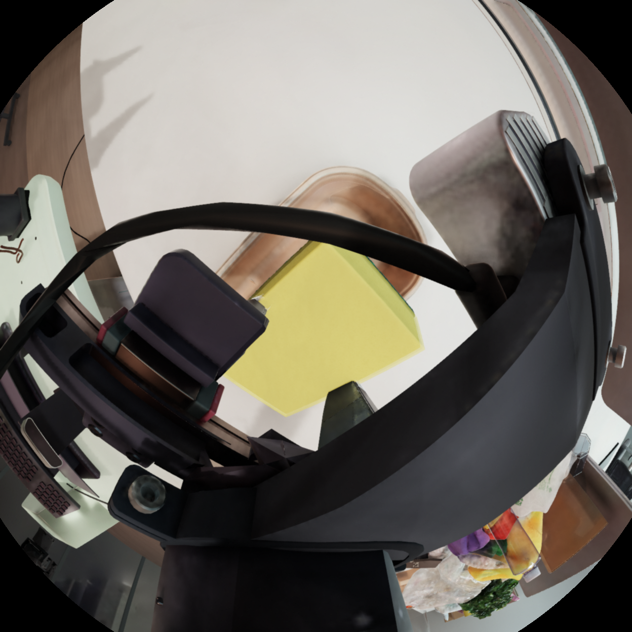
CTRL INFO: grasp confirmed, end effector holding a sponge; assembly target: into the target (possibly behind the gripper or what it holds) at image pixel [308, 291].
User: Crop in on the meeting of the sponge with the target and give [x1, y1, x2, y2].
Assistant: [120, 130, 490, 500]
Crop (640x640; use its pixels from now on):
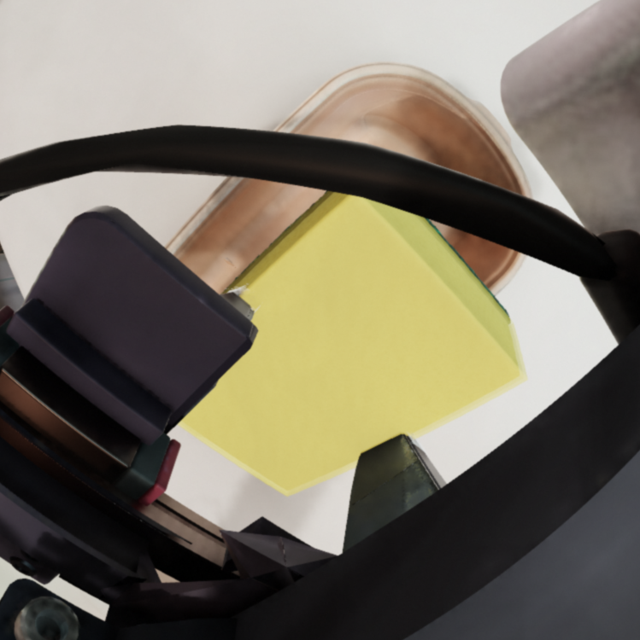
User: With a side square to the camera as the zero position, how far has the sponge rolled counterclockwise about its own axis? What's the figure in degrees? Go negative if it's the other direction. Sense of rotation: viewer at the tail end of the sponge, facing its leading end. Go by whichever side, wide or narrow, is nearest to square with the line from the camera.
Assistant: -32
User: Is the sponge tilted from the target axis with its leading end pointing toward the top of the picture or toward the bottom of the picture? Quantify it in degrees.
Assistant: 19° up
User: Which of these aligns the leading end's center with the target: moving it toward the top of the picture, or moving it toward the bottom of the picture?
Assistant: Up
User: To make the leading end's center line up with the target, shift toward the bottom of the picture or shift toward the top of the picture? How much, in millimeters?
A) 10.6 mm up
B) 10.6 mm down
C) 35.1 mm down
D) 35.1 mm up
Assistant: A
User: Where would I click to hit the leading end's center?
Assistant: (326, 325)
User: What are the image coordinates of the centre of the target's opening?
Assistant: (326, 278)
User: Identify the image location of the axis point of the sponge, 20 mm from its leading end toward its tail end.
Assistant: (316, 364)
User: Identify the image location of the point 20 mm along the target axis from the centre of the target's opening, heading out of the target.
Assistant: (327, 289)
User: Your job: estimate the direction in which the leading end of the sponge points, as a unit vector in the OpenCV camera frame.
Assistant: [0.14, -0.59, 0.79]
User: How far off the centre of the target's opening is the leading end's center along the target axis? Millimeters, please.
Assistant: Hard to tell from nearly end-on: roughly 14 to 33 mm. A side view would help.
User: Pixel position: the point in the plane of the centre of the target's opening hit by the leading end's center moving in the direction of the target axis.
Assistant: (325, 303)
